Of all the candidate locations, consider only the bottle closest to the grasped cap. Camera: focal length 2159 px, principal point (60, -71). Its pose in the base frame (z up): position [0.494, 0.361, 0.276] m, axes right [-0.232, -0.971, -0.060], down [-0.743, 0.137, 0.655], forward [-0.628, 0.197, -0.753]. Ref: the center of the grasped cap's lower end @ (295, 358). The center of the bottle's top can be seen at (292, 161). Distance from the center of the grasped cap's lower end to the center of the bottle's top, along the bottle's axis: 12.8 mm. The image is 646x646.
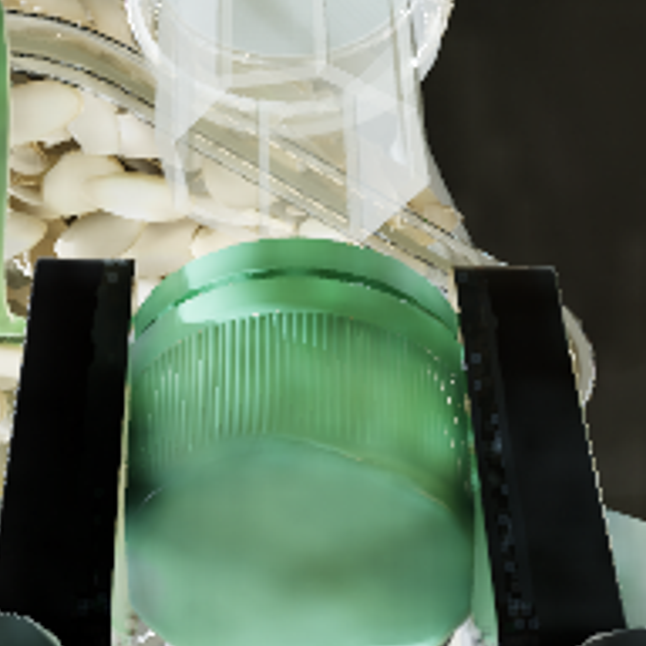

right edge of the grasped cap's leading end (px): (470, 358)
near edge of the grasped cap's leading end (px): (292, 233)
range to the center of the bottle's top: 16.3 cm
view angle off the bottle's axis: 47°
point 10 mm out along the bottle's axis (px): (295, 264)
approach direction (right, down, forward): [0.06, -0.65, 0.75]
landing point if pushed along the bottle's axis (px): (292, 224)

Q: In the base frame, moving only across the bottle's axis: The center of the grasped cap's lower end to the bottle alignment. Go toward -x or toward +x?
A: +x

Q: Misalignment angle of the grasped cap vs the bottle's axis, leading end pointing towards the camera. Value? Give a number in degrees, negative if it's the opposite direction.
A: -5

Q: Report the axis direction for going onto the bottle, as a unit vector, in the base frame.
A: [0.00, 0.00, -1.00]

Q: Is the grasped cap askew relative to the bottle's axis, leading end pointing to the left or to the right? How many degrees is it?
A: 0°

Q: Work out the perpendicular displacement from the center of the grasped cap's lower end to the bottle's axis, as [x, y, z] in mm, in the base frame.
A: [7.0, -1.2, 0.0]

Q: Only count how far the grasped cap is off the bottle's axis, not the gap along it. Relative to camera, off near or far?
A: Far

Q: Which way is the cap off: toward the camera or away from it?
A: Away from the camera, 7 mm.
